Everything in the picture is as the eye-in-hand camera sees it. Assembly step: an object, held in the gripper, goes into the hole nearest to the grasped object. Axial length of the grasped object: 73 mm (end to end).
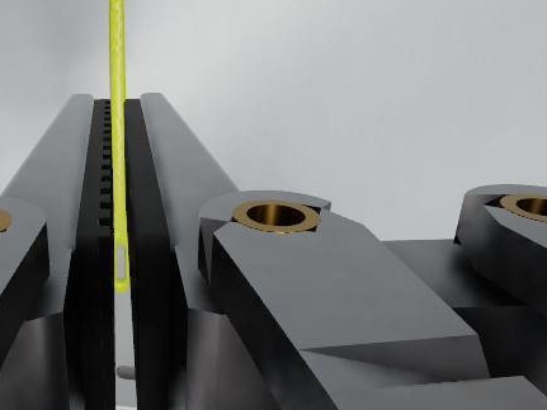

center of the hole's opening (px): [129, 372]
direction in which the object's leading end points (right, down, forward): [0.00, 0.88, 0.47]
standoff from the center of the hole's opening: 19 mm
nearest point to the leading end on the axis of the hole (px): [146, 303]
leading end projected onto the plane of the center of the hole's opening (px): [106, 360]
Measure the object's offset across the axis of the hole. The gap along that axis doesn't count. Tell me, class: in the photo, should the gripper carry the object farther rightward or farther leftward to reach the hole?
It should carry it farther rightward.
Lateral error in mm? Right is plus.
-6 mm
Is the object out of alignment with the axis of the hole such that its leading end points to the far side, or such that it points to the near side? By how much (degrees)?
far side, 1°
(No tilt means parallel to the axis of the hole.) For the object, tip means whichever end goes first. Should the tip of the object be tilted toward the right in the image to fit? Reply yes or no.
no
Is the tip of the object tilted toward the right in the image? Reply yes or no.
yes
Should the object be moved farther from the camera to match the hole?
No
